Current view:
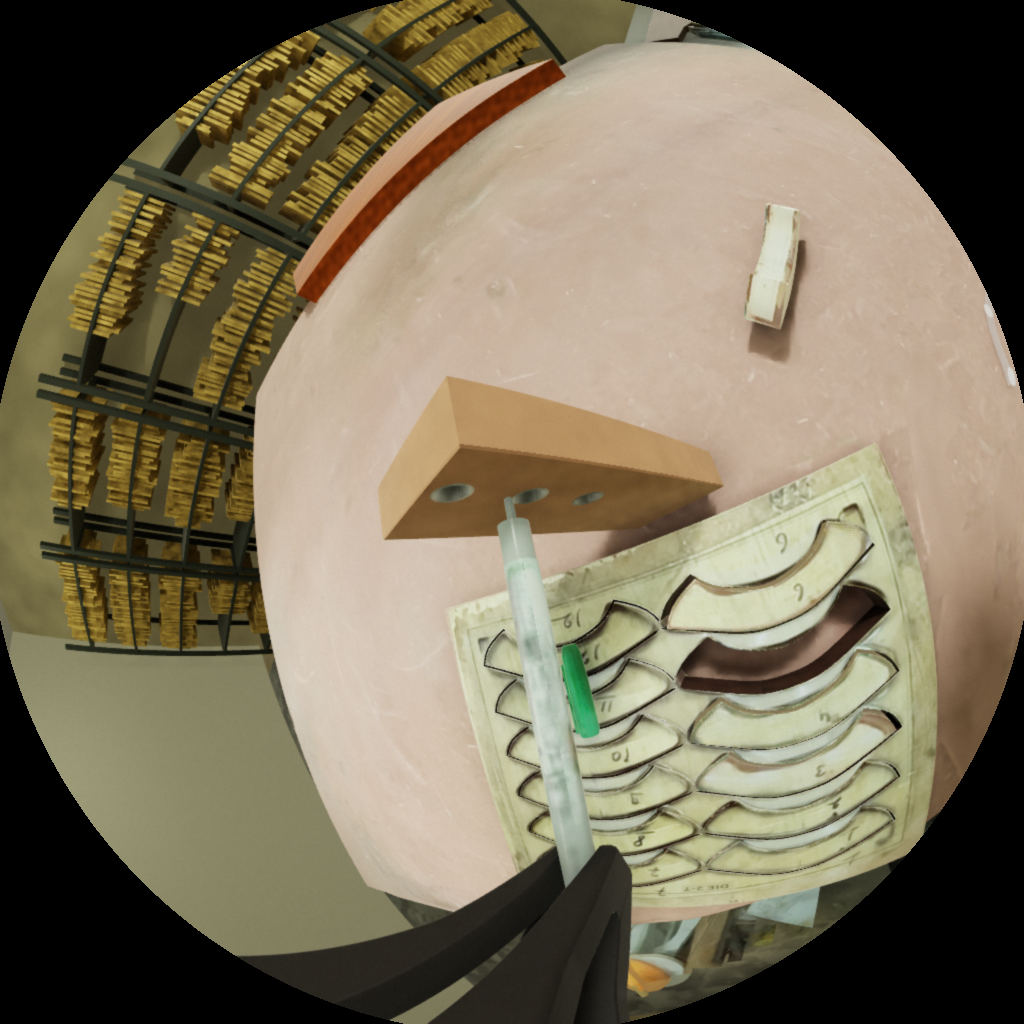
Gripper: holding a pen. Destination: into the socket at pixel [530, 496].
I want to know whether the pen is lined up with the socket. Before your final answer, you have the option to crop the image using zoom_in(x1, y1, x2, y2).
zoom_in(430, 450, 610, 630)
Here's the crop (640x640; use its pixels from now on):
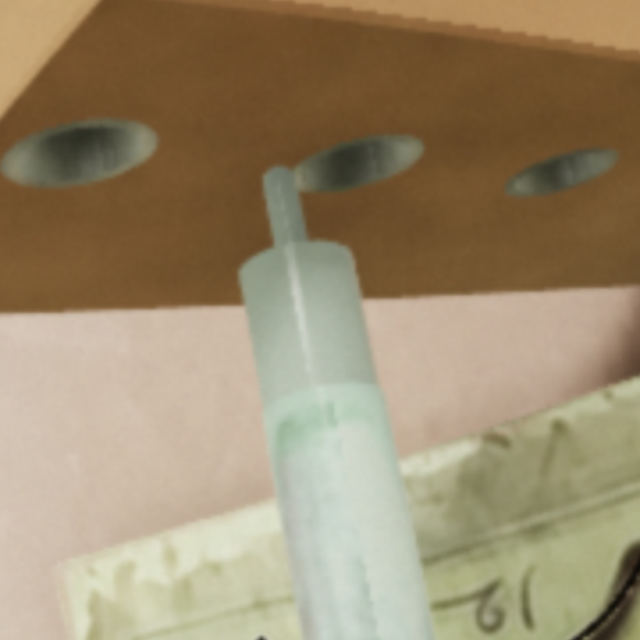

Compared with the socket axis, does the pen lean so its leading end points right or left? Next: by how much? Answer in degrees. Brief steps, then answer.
Leading end at [276, 168]
20 mm back along its center line: [333, 460]
If it were straight, that would be at [349, 465]
The difference has a component of 13.4 px left
At about 16.55 px/mm, that's 13.4 / 16.55 = 0.8 mm
Its back end leans asin(0.8 / 20) = 2° that way, so its leading end points right
Final answer: 2 deg right

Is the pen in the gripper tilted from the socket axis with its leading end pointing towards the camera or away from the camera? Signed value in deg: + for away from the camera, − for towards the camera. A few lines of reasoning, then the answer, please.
If it were straight, the pen would be seen about 69° from end-on
It's seen about 62° from end-on
Its back end leans 69 - 62 = 7° towards the camera, so its leading end points away from the camera
Final answer: 7

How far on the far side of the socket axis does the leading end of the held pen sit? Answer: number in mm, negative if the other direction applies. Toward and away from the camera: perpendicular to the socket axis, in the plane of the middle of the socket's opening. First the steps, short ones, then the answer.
Leading end at [276, 168], socket at [356, 164]
Gap along the axis ≈ 1.9 mm
Pushed straight in, it lands at [270, 141]
Its miss has a component of 43.9 px towards the camera
Scale that way ≈ 5.13 px/mm
Offset = 43.9 / 5.13 = 8.6 mm
Final answer: -8.6
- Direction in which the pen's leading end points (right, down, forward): [-0.17, -0.88, 0.43]
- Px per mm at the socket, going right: 13.8
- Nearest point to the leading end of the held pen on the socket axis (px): [363, 189]
